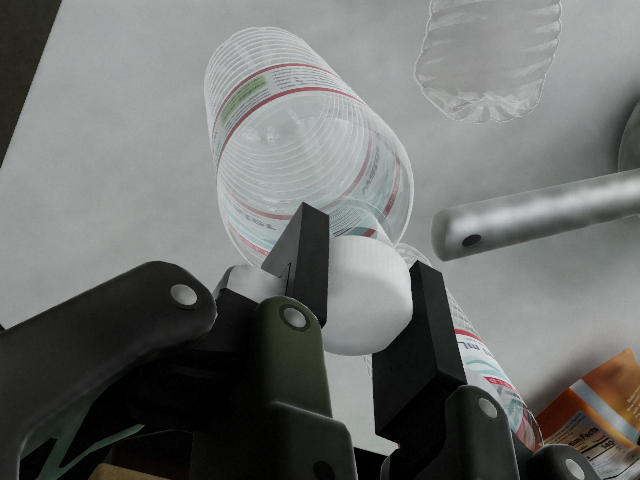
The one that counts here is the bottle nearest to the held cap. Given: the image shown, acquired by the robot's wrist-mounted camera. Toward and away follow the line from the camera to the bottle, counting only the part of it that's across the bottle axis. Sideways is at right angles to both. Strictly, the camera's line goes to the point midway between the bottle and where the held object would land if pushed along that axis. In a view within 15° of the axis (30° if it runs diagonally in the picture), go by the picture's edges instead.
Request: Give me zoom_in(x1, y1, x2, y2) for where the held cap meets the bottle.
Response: zoom_in(190, 90, 460, 360)
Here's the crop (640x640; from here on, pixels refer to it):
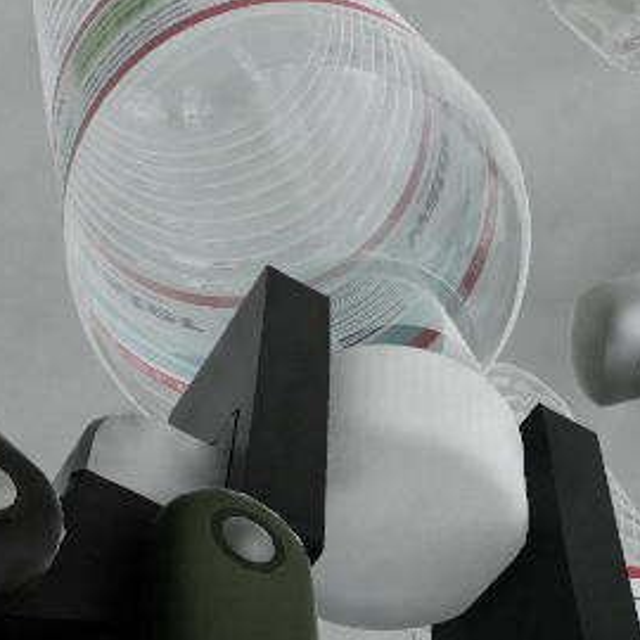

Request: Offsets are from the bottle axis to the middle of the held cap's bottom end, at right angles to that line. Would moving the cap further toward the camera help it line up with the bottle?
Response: No

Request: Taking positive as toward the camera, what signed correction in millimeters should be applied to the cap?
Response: -4 mm

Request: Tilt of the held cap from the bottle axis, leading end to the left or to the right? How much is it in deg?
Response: Right, 15 degrees

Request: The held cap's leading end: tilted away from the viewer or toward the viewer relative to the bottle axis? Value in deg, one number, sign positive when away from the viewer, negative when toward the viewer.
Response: -1

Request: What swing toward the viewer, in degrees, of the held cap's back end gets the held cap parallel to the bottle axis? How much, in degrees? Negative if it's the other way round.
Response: 1
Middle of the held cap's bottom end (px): (382, 458)
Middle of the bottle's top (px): (361, 373)
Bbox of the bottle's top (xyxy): [239, 260, 479, 477]
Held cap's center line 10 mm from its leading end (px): (381, 527)
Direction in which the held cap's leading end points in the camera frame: [0.05, -0.58, 0.81]
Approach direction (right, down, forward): [-0.19, -0.47, 0.86]
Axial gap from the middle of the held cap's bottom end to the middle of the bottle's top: 0.022 m
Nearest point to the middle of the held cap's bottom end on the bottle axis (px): (411, 480)
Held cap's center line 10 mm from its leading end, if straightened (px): (408, 515)
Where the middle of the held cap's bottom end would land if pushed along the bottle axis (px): (335, 352)
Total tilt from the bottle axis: 16 degrees
